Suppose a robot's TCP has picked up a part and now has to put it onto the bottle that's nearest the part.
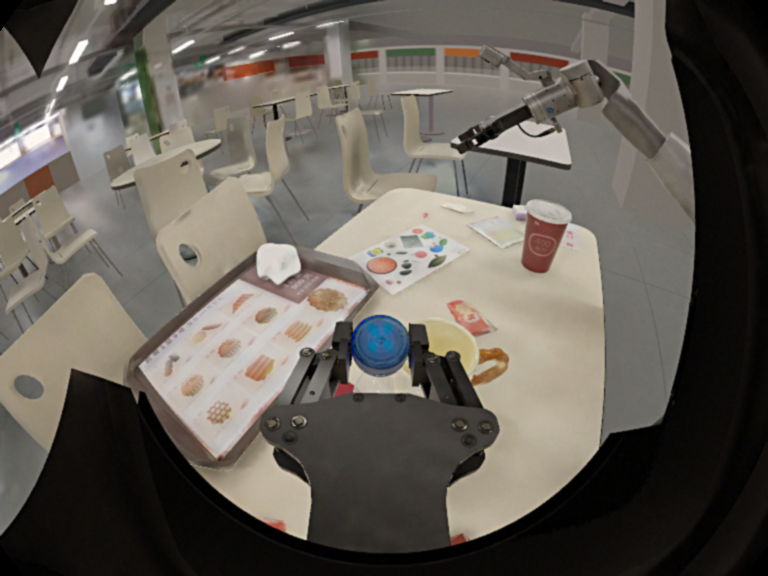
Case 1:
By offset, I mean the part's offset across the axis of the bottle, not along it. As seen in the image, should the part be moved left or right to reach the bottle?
Right
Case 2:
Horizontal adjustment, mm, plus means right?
9.8 mm
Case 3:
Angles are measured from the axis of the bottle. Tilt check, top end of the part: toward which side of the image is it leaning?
Right
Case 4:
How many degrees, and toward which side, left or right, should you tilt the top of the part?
4 degrees, left
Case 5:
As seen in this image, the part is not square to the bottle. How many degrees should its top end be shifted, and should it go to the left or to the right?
4 degrees, to the left
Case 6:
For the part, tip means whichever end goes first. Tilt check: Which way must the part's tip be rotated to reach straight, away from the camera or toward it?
The tip must be rotated 20° toward the camera.
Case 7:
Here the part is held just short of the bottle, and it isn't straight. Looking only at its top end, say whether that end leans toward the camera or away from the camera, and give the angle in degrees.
Toward the camera, 20°
